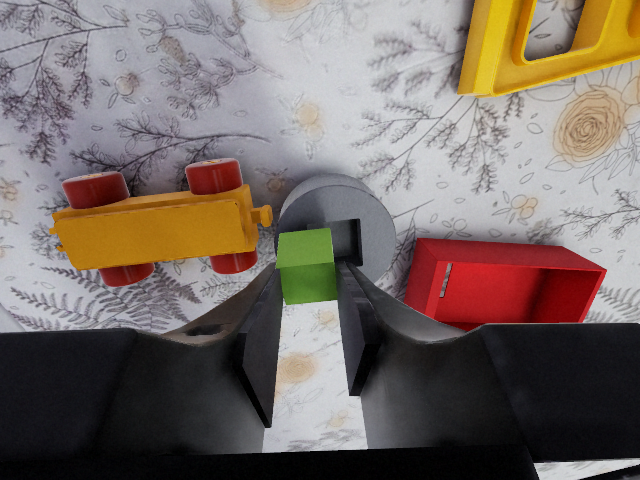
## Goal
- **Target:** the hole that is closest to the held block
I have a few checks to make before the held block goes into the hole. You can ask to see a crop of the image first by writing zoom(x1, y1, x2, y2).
zoom(210, 170, 380, 340)
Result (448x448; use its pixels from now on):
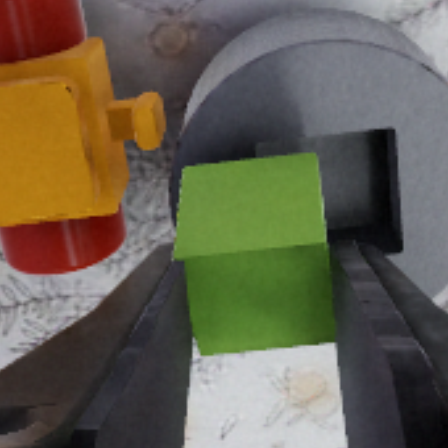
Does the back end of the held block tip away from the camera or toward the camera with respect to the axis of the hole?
away
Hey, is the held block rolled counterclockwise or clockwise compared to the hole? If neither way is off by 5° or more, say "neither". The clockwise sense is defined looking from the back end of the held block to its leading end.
neither
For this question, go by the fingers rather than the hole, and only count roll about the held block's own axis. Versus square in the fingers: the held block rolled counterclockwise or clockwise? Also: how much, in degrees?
counterclockwise, 7°
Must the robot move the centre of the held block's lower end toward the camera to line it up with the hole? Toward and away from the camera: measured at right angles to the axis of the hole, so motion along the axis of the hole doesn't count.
no
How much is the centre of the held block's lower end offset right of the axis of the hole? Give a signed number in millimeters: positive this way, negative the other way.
-14.4
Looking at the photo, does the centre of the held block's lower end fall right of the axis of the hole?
no
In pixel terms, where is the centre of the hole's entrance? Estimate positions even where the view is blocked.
(331, 199)
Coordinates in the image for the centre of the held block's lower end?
(258, 208)
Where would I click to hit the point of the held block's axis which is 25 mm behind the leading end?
(259, 304)
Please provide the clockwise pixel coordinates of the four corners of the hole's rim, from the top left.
(254, 143), (395, 126), (403, 253), (270, 268)
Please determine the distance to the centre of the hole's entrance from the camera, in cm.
16.2 cm
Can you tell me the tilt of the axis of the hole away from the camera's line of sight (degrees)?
24°
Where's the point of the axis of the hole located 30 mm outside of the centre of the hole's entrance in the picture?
(346, 272)
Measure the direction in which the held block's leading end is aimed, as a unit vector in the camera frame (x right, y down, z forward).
[-0.04, -0.62, 0.78]
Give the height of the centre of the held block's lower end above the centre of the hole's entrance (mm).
4.4 mm
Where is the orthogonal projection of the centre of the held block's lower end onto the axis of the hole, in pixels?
(333, 209)
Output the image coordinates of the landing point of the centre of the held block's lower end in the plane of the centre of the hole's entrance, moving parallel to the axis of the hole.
(258, 199)
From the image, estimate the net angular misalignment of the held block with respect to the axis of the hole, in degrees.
16°
